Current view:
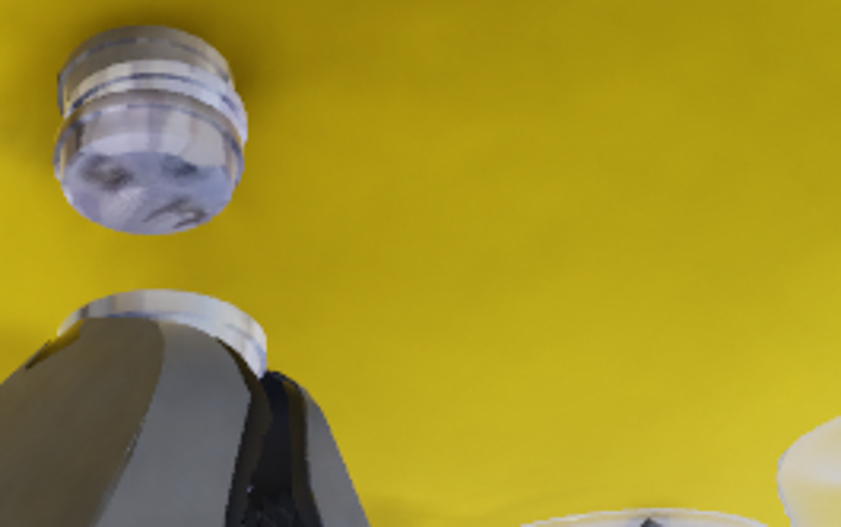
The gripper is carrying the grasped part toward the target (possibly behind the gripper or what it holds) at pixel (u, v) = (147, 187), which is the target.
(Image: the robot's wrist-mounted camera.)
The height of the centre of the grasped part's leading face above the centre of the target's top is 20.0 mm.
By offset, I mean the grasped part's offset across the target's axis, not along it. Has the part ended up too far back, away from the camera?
Yes
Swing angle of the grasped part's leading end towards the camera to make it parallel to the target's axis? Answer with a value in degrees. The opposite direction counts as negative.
1
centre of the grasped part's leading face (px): (161, 341)
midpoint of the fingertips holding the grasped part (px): (158, 332)
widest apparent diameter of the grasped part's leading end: 208 px
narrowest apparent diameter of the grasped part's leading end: 99 px
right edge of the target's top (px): (234, 189)
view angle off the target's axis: 53°
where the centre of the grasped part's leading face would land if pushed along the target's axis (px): (164, 209)
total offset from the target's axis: 5.5 mm
